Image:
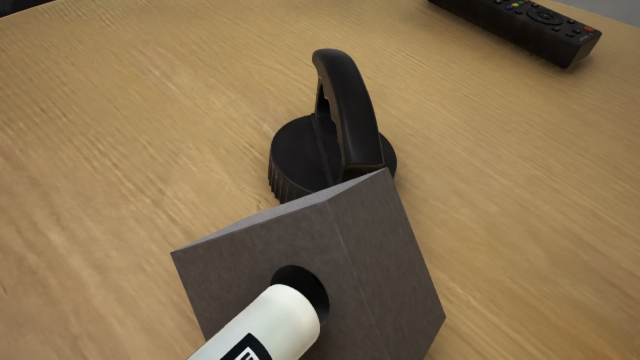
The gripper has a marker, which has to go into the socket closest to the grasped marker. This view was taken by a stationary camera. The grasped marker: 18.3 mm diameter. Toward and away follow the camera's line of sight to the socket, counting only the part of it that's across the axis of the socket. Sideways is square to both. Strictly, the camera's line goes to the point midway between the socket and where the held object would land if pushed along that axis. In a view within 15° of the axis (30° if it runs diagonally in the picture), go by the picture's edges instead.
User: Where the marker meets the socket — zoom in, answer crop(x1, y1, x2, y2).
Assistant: crop(230, 220, 370, 360)
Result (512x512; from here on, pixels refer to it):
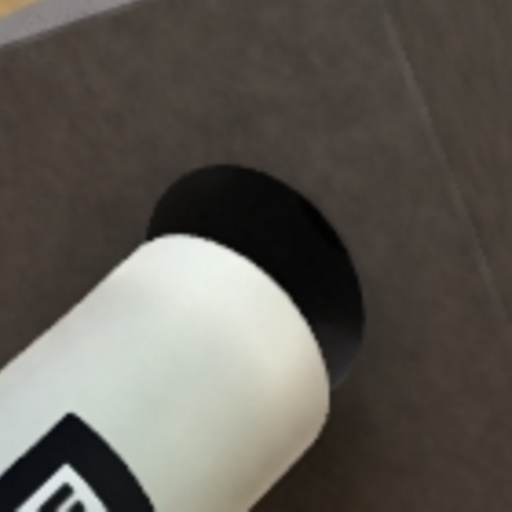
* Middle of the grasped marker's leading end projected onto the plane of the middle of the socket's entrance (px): (274, 301)

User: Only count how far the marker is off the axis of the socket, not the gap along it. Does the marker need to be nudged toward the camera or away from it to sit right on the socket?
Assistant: Away from it

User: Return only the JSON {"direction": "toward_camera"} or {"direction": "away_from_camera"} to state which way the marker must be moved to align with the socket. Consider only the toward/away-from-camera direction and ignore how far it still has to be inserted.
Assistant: {"direction": "away_from_camera"}

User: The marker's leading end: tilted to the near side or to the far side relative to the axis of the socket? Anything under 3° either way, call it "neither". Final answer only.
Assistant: Near side

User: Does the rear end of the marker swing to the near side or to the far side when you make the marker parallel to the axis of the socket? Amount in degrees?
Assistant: Near side, 9°
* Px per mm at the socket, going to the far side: 10.0
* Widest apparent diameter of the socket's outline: 261 px
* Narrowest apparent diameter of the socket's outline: 192 px
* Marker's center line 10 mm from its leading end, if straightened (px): (143, 414)
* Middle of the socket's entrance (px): (250, 286)
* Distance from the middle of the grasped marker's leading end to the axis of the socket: 2.2 mm
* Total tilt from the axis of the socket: 9°
